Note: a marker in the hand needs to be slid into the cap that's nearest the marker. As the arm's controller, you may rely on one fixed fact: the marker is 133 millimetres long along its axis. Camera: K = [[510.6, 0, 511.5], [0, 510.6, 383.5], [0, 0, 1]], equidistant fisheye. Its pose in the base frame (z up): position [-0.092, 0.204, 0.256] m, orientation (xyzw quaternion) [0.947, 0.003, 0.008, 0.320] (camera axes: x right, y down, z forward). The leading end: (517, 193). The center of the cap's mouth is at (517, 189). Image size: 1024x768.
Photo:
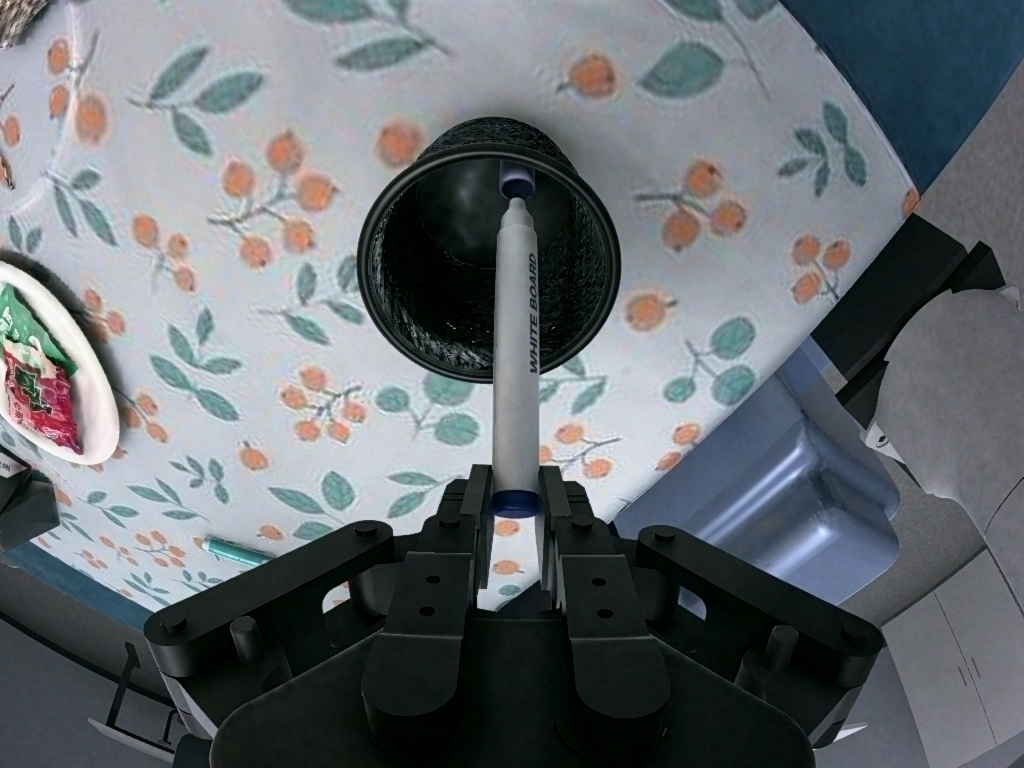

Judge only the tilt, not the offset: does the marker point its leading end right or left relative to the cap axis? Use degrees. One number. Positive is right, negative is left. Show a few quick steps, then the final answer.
Leading end at (517, 193)
50 mm back along its center line: (516, 285)
If it were straight, that would be at (518, 294)
The difference has a component of 1.7 px left
At about 2.74 px/mm, that's 1.7 / 2.74 = 0.6 mm
Its tail end leans asin(0.6 / 50) = 1° that way, so its leading end points right
Answer: 1
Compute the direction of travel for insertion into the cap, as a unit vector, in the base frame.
[0.00, 0.53, -0.85]
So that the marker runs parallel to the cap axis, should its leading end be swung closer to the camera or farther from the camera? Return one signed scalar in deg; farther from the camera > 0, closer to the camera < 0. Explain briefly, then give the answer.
If it were straight, the marker would be seen about 48° from end-on
It's seen about 41° from end-on
Its tail end leans 48 - 41 = 7° closer to the camera, so its leading end points farther from the camera
Answer: -7
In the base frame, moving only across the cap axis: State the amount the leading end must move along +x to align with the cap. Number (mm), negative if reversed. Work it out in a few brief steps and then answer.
Move right ≈ 0.1 mm, along [1.00, 0.03, 0.02]
Move farther from the camera ≈ 7.3 mm, along [0.03, -0.85, -0.53]
x: 0.1 × 1.0 + 7.3 × 0.03 = 0.3 mm
Answer: 0.3
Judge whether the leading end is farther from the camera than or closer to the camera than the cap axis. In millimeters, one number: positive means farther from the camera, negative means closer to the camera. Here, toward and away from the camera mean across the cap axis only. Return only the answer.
-7.3
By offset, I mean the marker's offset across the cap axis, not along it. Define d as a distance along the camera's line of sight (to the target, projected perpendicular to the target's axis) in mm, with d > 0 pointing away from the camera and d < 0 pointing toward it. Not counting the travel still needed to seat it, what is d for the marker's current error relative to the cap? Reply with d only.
-7.3
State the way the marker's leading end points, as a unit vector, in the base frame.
[0.02, 0.42, -0.91]
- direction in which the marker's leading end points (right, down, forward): [0.01, -0.89, 0.46]
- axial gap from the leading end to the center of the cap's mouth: 9.1 mm
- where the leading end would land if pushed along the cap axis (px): (516, 178)
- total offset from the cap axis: 7.3 mm
